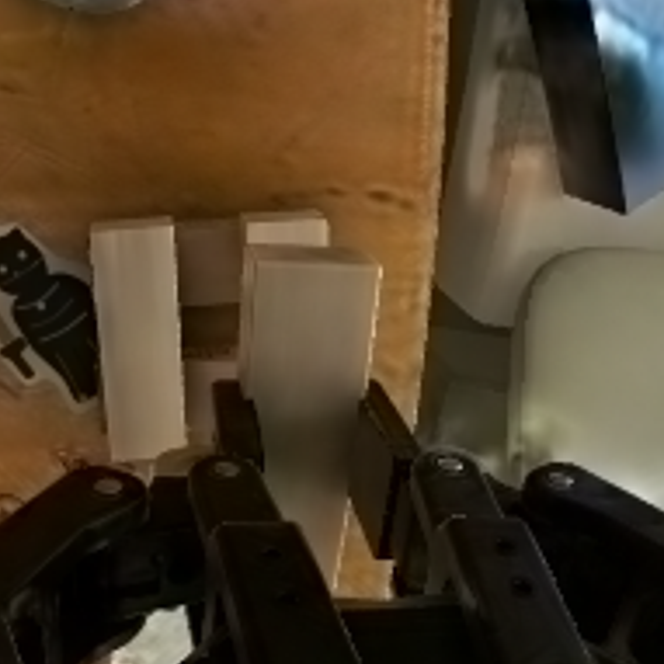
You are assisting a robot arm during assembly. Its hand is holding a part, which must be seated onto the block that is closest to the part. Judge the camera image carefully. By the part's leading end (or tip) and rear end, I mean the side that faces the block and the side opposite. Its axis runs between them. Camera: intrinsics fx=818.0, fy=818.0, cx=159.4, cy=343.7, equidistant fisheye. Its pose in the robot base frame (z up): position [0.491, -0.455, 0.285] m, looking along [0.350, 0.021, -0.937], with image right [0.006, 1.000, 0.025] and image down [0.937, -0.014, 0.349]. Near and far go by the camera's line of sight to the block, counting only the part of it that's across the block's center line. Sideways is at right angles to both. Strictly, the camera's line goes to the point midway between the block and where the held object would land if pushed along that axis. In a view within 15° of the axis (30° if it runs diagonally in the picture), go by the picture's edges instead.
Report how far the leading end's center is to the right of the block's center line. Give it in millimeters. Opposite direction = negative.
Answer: -7.2
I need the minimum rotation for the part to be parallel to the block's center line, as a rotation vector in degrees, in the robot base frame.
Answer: [-1, -1, 0]
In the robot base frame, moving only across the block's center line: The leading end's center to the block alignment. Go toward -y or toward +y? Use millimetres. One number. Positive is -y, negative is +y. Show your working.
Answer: Move to the right ≈ 7.2 mm, along [-0.43, 0.90, 0.00]
Move away from the viewer ≈ 15.4 mm, along [0.90, 0.43, 0.00]
y: 7.2 × 0.9 + 15.4 × 0.43 = 13.1 mm
Answer: -13.1
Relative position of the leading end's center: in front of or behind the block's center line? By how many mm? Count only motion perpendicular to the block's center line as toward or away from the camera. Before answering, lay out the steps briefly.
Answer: Leading end at [289, 413], block at [288, 341]
Gap along the axis ≈ 74.1 mm
Pushed straight on, it lands at [247, 307]
Its miss has a component of 47.4 px toward the viewer
Scale that way ≈ 3.08 px/mm
Offset = 47.4 / 3.08 = 15.4 mm
Answer: In front, 15.4 mm
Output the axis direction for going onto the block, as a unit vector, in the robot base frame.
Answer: [0.00, 0.00, -1.00]
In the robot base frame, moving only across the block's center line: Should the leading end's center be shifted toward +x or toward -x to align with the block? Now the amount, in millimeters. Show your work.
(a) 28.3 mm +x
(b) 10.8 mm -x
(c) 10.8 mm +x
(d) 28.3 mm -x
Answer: Move to the right ≈ 7.2 mm, along [-0.43, 0.90, 0.00]
Move away from the viewer ≈ 15.4 mm, along [0.90, 0.43, 0.00]
x: 7.2 × -0.43 + 15.4 × 0.9 = 10.8 mm
Answer: c
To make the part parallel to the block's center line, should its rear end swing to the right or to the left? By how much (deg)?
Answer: Right, 1 degree
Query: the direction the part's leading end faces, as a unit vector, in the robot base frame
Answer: [-0.01, 0.01, -1.00]
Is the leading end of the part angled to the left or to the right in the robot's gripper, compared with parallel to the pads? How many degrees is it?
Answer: Left, 1 degree
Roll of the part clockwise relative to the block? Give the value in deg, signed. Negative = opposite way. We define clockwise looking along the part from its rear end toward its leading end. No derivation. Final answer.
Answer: 5
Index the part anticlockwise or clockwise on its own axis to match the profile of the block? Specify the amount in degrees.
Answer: Anticlockwise, 5 degrees
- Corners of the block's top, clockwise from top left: [244, 222], [328, 218], [325, 447], [249, 453]
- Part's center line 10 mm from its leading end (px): [296, 434]
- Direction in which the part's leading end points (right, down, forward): [-0.01, -0.36, 0.93]
